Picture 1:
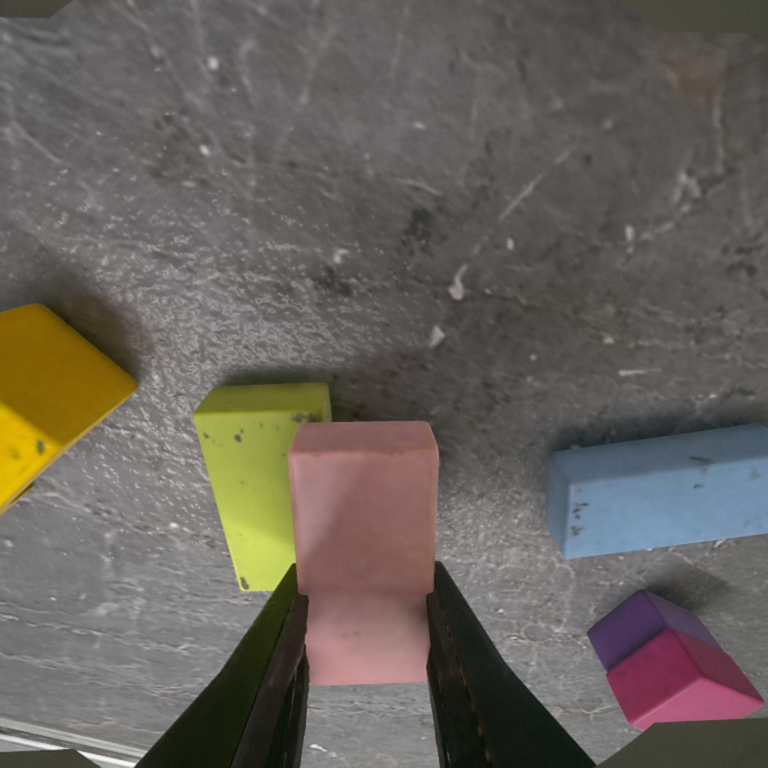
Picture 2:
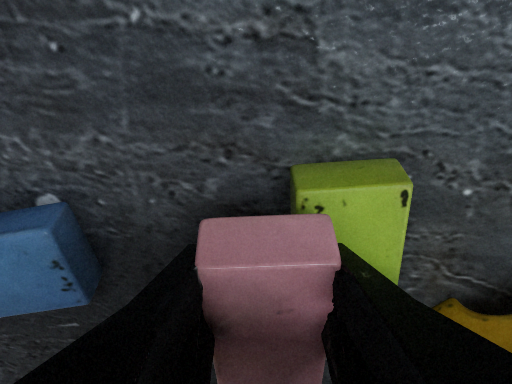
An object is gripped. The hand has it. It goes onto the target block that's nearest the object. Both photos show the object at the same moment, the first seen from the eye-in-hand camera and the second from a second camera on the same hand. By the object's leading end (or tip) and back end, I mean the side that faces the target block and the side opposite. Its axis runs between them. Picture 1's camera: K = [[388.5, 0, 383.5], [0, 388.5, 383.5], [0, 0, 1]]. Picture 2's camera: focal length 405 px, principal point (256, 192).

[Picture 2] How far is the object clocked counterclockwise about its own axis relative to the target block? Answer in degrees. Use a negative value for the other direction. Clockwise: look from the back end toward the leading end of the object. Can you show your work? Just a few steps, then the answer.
Across its leading end, its midline runs from (212, 297) to (321, 292)
Matched to the target block, that would run from (212, 298) to (321, 291)
So it's rolled about 2° clockwise
So: -2

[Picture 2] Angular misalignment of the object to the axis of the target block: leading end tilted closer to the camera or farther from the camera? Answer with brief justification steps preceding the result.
Leading end at (266, 294)
10 mm back along its center line: (268, 327)
If it were straight, that would be at (268, 324)
The difference has a component of 4.0 px farther from the camera
At about 2.74 px/mm, that's 4.0 / 2.74 = 1.5 mm
Its back end leans asin(1.5 / 10) = 9° that way, so its leading end points closer to the camera
So: closer

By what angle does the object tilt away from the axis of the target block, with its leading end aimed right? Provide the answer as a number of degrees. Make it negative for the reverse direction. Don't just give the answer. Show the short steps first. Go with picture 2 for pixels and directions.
Leading end at (266, 294)
10 mm back along its center line: (268, 327)
If it were straight, that would be at (268, 324)
The difference has a component of 0.8 px left
At about 3.95 px/mm, that's 0.8 / 3.95 = 0.2 mm
Its back end leans asin(0.2 / 10) = 1° that way, so its leading end points right
So: 1

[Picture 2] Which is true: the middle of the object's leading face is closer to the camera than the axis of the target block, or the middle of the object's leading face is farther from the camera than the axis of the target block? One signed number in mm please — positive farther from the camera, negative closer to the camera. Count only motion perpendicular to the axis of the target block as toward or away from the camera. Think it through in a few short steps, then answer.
Picture 2: leading end at (266, 294), target block at (349, 277)
Picture 1: leading end at (366, 533), target block at (274, 513)
Let g be the gap along the axis, d the offset away from picture 2's camera, and s the offset to the right in picture 2
s ≈ -23.3 mm
In picture 2 it looks -1.2 mm out along the axis: 0.71 g + 0.7 d + 0.1 s = -1.2
In picture 1 it looks -0.3 mm out along the axis: 0.71 g - 0.62 d + 0.34 s = -0.3
Solving: g = 6.4 mm, d = -4.9 mm
So: -4.9
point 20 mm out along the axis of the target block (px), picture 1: (254, 581)
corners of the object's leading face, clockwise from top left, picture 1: (298, 420), (429, 419), (422, 626), (313, 629)
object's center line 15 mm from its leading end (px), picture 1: (365, 580)
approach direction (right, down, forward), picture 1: [-0.03, -0.43, 0.90]
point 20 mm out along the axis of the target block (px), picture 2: (366, 335)
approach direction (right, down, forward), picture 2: [-0.02, -0.52, 0.85]
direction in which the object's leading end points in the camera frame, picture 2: [-0.03, -0.64, 0.77]
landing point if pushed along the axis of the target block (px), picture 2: (265, 278)
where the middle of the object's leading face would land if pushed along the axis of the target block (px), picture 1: (366, 514)
